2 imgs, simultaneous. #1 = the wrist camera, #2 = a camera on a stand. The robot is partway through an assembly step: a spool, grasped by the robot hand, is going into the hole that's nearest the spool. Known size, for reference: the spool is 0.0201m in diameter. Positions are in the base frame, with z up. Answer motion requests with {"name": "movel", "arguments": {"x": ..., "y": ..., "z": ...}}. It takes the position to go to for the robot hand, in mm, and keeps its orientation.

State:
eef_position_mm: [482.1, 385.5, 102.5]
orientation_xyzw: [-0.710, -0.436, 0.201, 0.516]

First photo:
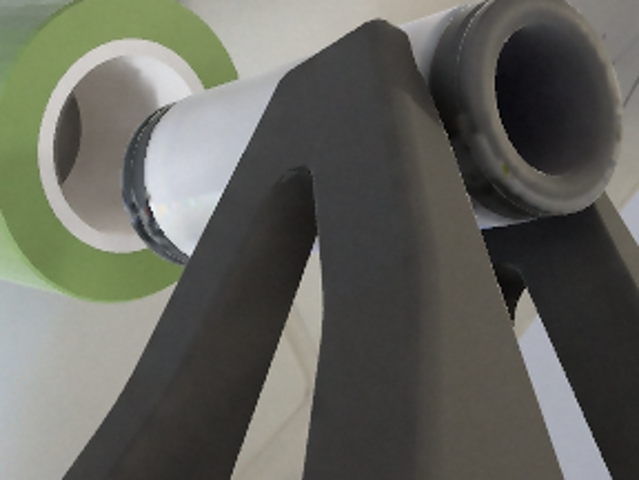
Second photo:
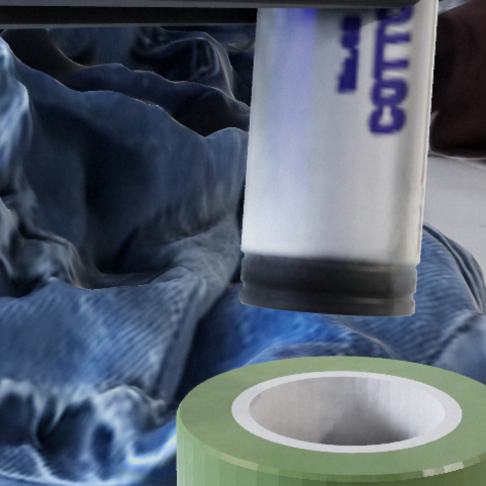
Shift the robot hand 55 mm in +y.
{"name": "movel", "arguments": {"x": 482.1, "y": 440.5, "z": 102.5}}
